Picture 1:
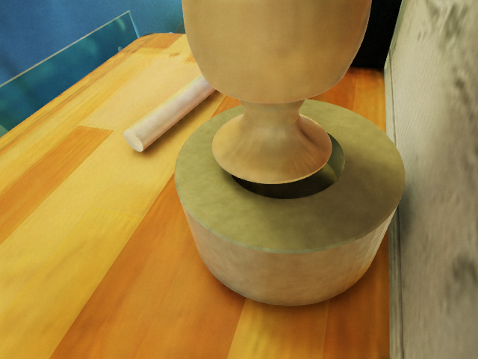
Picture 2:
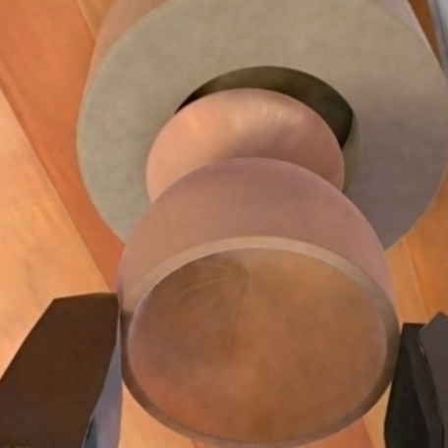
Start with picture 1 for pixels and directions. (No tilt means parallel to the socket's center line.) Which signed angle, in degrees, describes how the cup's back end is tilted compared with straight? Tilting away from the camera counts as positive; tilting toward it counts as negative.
+3°
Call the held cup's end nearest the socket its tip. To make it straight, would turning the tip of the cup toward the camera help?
No
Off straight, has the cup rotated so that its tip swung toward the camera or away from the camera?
Toward the camera
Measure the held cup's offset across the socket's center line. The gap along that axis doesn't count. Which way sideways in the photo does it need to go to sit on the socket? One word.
right
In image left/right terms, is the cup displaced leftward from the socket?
Yes
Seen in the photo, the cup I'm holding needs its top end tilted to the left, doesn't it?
Yes
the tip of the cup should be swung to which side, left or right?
right
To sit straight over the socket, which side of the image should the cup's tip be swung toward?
Right
